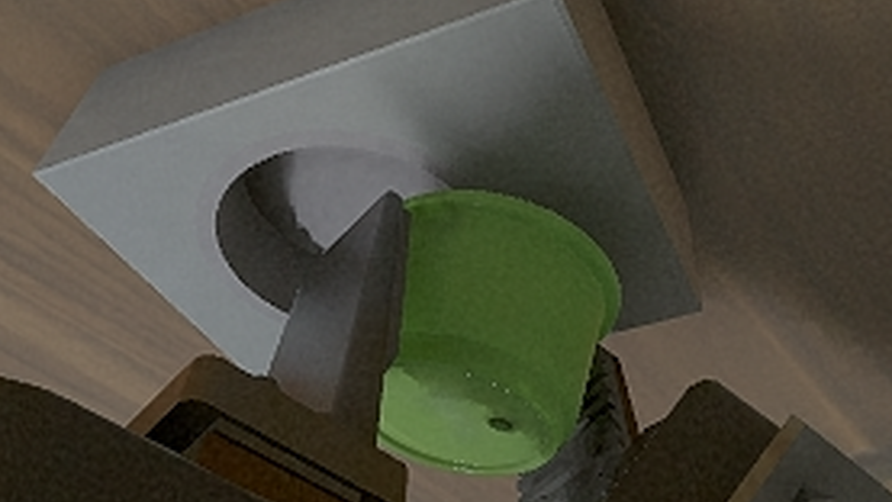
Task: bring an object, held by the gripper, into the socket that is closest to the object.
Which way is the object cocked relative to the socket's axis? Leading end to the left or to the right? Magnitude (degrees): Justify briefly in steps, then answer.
Leading end at [492, 278]
30 mm back along its center line: [452, 416]
If it were straight, that would be at [482, 412]
The difference has a component of 28.0 px to the left
At about 5.93 px/mm, that's 28.0 / 5.93 = 4.7 mm
Its tail end leans asin(4.7 / 30) = 9° that way, so its leading end points to the right
Answer: Right, 9 degrees
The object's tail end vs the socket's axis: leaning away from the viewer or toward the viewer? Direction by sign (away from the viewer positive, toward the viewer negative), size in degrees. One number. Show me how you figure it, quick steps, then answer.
If it were straight, the object would be seen about 48° from end-on
It's seen about 54° from end-on
Its tail end leans 54 - 48 = 6° away from the viewer, so its leading end points toward the viewer
Answer: 6
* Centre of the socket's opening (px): [352, 248]
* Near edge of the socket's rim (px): [360, 148]
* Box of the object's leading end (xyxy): [366, 187, 621, 353]
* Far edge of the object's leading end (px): [476, 346]
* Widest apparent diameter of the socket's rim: 273 px
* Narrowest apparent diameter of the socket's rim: 181 px
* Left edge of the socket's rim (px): [215, 229]
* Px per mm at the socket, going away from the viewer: 3.4
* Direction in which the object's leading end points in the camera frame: [0.17, -0.71, 0.68]
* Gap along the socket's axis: 7.7 mm
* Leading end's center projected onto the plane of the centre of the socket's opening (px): [494, 249]
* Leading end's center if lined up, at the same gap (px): [345, 277]
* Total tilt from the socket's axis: 11 degrees
